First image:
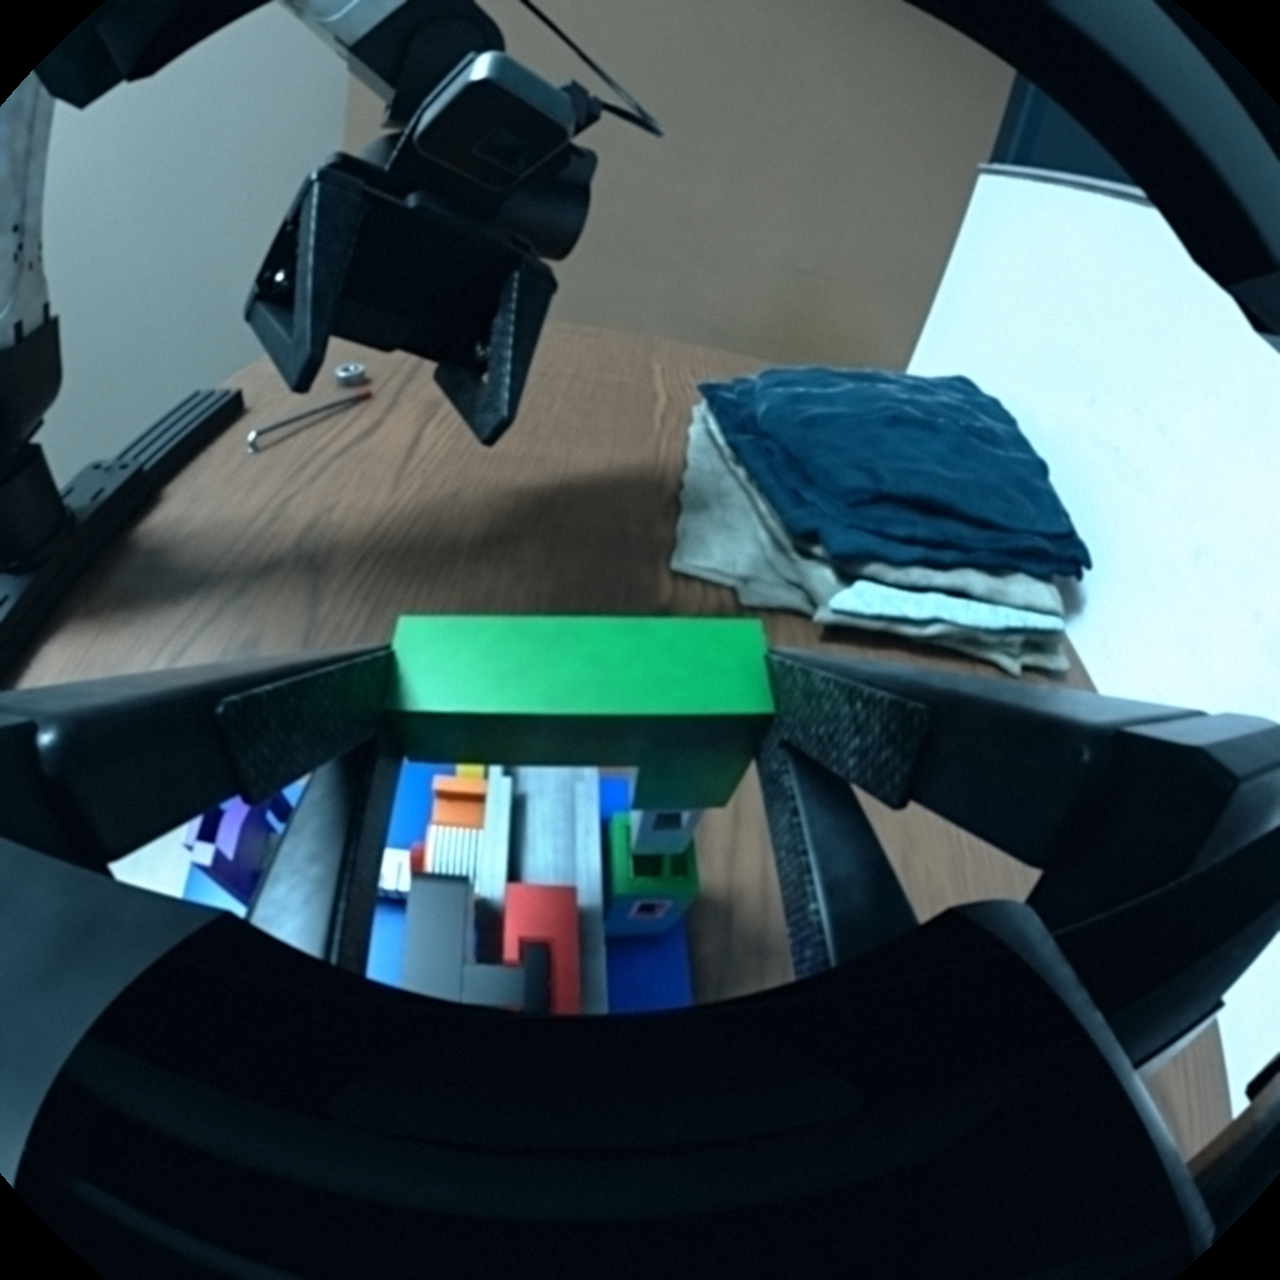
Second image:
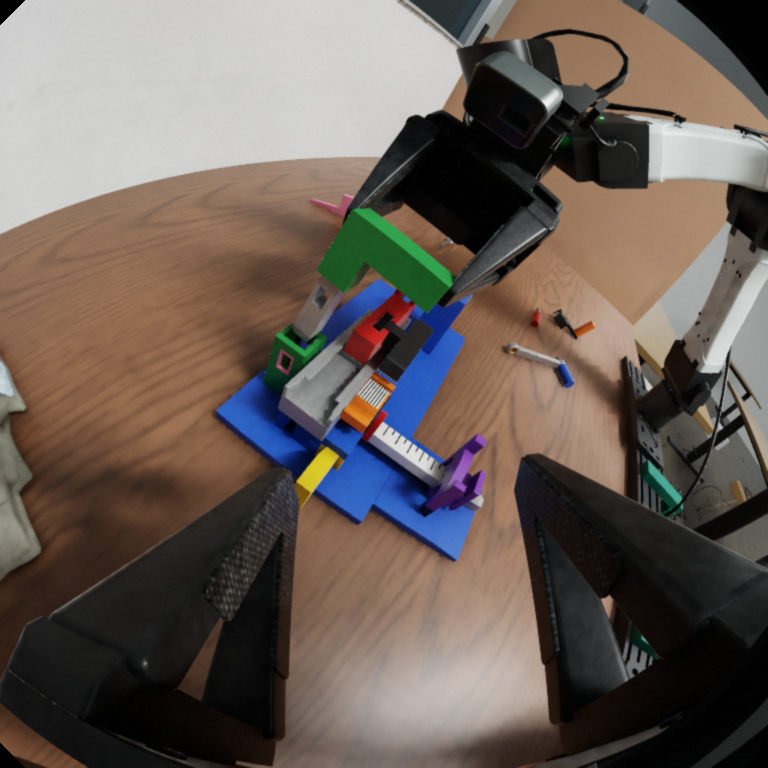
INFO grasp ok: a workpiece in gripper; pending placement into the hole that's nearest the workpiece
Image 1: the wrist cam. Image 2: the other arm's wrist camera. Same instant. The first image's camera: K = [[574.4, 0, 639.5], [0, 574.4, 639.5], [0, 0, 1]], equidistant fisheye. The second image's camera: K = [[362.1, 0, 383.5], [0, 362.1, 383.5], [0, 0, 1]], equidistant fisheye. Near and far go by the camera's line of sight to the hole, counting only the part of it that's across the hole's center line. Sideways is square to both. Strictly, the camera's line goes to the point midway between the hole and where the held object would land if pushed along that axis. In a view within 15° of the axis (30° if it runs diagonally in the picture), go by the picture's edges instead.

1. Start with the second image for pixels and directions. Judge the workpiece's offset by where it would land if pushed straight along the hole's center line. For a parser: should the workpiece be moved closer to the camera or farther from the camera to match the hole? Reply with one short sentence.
It should be moved farther from the camera.
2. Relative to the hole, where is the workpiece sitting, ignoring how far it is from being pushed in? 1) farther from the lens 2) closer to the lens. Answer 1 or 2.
2
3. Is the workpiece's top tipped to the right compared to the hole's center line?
Yes
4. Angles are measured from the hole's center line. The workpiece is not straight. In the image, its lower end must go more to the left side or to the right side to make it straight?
right
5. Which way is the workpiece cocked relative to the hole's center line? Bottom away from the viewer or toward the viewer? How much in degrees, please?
Toward, 3°
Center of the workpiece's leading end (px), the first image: (654, 836)
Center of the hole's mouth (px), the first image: (656, 852)
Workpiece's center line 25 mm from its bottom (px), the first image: (664, 805)
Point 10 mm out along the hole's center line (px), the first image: (664, 838)
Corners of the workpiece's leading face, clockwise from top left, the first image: (633, 817), (673, 816), (676, 854), (634, 856)
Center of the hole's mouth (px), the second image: (302, 336)
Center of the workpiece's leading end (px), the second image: (303, 333)
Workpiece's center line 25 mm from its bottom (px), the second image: (321, 304)
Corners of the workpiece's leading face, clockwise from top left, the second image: (291, 331), (302, 324), (315, 335), (305, 343)
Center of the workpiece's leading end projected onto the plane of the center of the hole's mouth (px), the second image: (301, 339)
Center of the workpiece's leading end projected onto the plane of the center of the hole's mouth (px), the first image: (650, 843)
